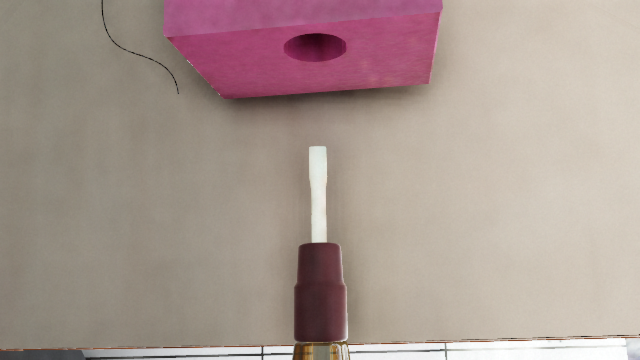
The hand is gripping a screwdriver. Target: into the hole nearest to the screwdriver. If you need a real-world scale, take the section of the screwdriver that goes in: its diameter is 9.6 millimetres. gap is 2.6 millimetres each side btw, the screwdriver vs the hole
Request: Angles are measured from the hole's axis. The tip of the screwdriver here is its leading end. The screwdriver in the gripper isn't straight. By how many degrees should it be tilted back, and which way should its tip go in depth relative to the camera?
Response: 2°, tip toward the camera
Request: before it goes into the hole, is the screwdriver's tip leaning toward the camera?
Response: no
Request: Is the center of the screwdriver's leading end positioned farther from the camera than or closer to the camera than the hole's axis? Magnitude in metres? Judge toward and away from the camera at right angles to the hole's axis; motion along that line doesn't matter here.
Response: 0.0023 m farther
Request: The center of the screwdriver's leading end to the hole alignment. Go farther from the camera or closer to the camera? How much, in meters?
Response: 0.0023 m closer
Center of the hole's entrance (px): (315, 48)
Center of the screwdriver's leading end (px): (317, 146)
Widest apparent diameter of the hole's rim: 65 px
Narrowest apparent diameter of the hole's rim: 29 px
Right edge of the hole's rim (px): (347, 47)
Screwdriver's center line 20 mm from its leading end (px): (319, 235)
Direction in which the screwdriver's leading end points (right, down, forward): [-0.02, -0.97, 0.23]
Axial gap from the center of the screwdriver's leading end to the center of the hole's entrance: 0.0228 m
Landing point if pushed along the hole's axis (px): (315, 52)
